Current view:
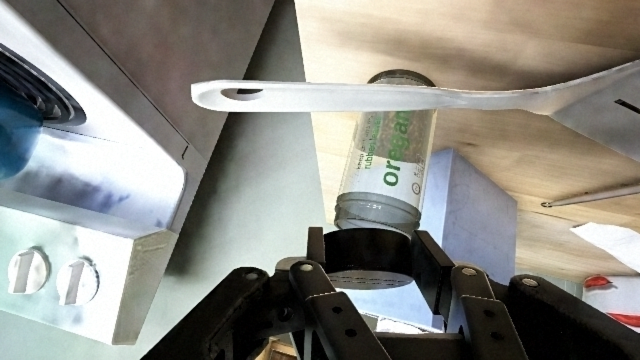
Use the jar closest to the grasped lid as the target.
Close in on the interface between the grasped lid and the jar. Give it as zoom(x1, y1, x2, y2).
zoom(250, 190, 410, 350)
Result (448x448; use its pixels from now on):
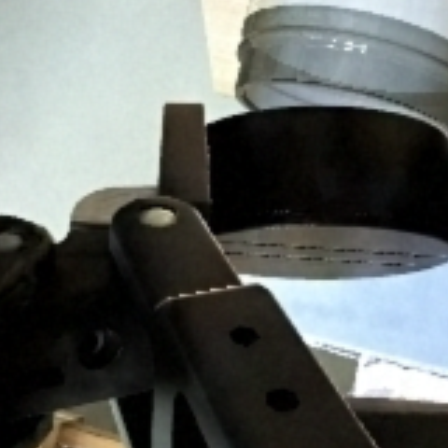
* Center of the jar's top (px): (344, 120)
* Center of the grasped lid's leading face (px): (314, 149)
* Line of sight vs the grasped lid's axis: 73 degrees
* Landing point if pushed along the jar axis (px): (322, 110)
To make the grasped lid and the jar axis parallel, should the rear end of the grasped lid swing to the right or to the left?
Left
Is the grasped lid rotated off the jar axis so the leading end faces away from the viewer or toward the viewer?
Away
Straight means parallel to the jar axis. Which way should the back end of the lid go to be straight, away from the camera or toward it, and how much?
Away from the camera, 5 degrees.
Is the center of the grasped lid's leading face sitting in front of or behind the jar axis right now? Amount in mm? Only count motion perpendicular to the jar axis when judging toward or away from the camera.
In front, 4 mm
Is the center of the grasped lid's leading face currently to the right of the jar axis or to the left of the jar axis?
Left
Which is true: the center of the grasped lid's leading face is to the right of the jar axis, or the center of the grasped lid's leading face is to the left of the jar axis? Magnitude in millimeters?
Left, 4 mm
